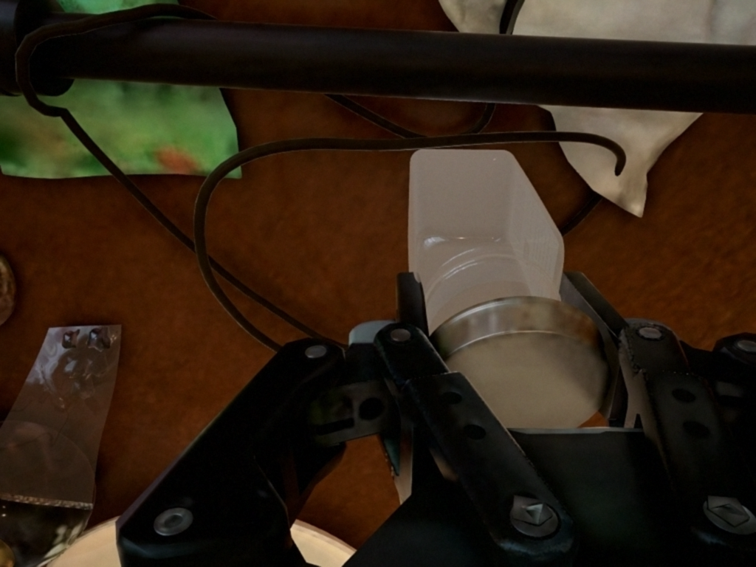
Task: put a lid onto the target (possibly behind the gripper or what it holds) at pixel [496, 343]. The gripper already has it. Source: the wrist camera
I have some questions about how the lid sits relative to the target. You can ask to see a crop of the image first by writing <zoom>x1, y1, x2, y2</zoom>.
<zoom>360, 180, 690, 510</zoom>
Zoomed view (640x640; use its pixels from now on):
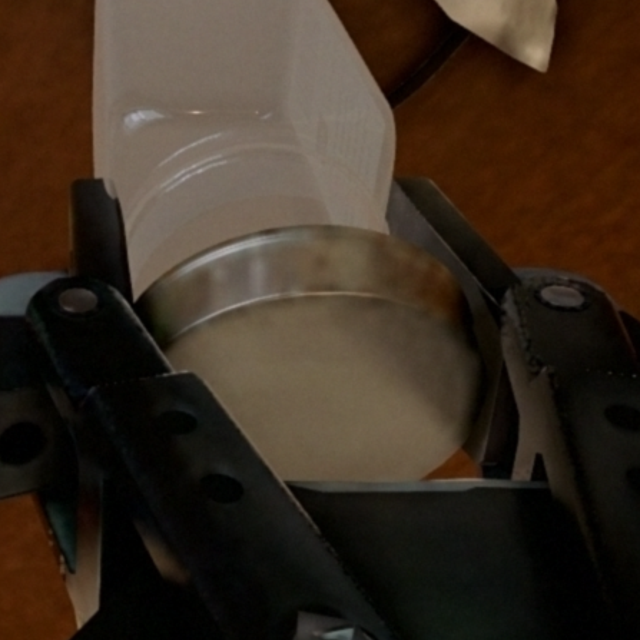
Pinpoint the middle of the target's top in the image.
(263, 315)
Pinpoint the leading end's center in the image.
(288, 350)
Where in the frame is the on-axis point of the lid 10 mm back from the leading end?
(301, 413)
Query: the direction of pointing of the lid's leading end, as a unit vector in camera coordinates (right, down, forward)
[0.01, -0.66, 0.75]
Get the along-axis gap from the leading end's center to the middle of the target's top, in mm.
6 mm
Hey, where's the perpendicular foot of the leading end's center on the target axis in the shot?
(272, 343)
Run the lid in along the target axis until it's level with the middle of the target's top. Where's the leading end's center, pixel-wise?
(279, 322)
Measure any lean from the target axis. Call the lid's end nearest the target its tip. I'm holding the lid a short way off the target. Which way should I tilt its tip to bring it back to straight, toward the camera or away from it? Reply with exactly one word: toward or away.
away
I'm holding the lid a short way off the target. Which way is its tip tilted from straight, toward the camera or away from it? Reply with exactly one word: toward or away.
toward
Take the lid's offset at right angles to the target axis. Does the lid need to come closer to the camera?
Yes.
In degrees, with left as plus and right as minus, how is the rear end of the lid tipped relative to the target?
+4°
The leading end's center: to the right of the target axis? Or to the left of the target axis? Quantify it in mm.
right, 2 mm
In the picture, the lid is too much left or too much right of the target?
Too much right
